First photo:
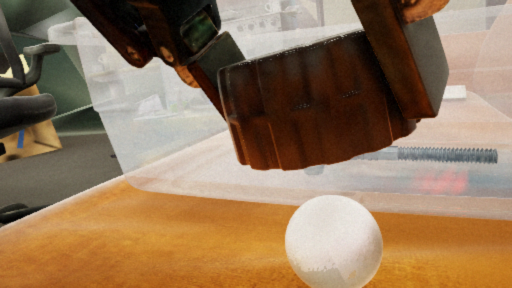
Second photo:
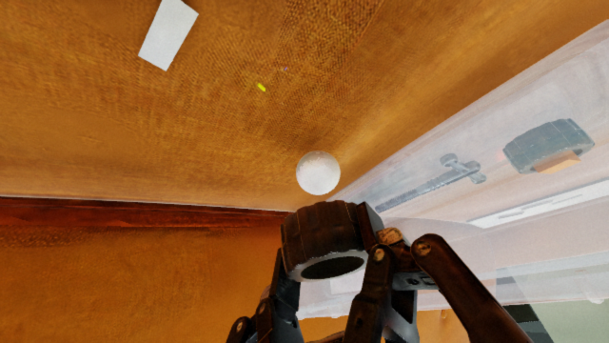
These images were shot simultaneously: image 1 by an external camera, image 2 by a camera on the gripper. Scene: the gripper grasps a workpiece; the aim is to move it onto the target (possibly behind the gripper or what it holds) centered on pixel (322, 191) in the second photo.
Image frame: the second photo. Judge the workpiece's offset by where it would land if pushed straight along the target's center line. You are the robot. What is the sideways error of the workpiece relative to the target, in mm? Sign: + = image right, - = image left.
-6.5 mm

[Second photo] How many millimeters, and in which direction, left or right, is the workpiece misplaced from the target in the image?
6.5 mm, left

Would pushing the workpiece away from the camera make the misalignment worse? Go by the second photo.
No

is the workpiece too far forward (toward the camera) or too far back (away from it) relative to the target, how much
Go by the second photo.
too far forward, 3.2 mm

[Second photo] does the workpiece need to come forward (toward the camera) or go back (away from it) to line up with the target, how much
back, 3.2 mm

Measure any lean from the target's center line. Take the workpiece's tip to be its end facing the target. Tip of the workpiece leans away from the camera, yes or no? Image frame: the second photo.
Yes

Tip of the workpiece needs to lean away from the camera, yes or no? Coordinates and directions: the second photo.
No
